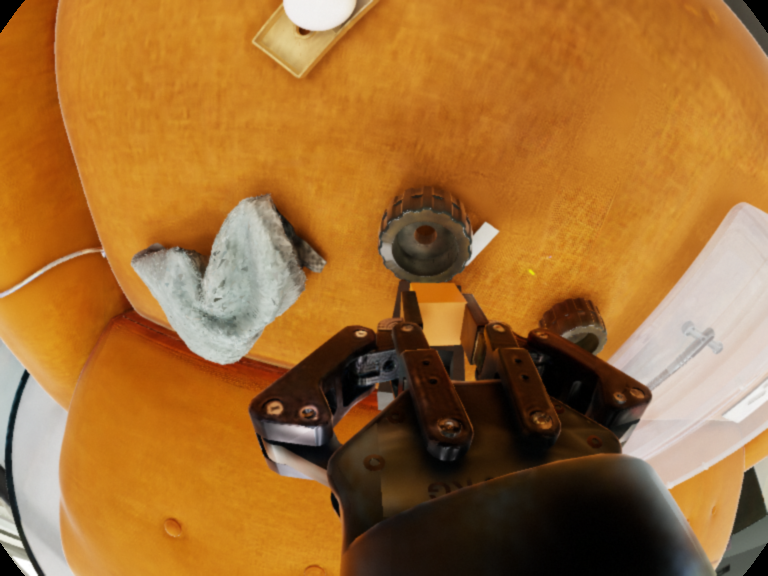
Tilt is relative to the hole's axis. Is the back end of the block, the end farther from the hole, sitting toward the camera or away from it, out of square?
Away from it
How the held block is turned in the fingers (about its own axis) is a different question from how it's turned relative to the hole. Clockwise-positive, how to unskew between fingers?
+4°
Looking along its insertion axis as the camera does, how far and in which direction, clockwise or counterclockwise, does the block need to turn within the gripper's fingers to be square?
It needs to turn 4° clockwise in the fingers.
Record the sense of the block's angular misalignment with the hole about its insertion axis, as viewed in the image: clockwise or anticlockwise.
anticlockwise
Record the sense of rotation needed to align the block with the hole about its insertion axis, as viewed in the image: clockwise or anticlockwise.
clockwise
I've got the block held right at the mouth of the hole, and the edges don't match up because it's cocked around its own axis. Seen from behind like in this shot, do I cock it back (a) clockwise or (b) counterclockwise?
a
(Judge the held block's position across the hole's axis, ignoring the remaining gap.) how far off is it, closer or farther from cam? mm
farther, 6.0 mm
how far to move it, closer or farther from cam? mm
closer, 6.0 mm
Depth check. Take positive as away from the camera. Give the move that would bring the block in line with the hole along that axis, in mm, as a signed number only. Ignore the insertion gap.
-6.0
